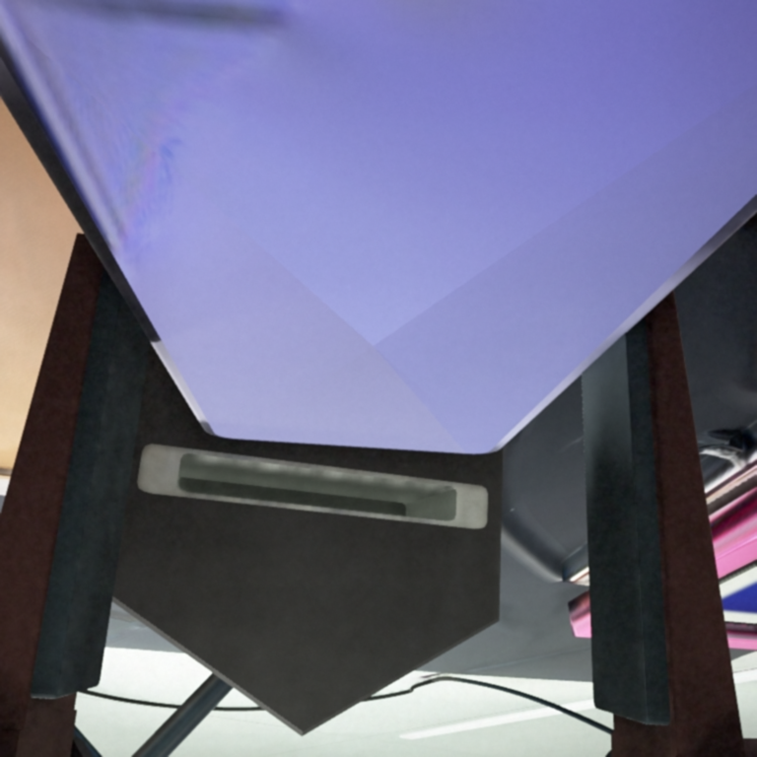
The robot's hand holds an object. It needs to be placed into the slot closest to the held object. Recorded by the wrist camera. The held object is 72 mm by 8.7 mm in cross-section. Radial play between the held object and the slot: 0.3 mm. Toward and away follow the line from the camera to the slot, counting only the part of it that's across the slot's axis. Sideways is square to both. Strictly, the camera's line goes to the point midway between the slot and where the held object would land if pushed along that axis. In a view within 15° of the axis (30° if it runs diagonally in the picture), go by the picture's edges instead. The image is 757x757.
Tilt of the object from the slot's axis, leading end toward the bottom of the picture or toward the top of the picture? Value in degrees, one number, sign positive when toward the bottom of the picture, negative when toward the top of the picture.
9
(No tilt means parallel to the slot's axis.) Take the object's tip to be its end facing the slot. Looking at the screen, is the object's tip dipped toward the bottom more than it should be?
Yes
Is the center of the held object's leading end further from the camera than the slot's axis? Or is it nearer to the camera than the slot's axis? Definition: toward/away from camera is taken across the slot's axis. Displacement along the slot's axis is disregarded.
Further
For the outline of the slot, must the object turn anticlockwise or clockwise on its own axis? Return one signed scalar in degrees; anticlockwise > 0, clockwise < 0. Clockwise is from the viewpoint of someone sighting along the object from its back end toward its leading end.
-1
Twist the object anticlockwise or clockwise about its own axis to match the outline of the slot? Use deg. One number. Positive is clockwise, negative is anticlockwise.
1
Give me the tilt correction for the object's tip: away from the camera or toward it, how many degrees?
Toward the camera, 11°
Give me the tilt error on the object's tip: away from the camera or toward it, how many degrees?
Away from the camera, 11°
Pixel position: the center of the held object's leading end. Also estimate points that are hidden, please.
(353,431)
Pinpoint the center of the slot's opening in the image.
(324,488)
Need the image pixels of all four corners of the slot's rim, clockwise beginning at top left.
(181,452), (457,487), (455,522), (175,491)
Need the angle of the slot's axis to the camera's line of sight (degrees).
16
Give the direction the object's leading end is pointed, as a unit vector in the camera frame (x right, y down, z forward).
[-0.07, 0.30, 0.95]
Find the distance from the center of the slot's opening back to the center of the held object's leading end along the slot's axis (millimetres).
8.5
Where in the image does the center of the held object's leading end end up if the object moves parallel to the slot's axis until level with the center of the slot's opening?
(344,437)
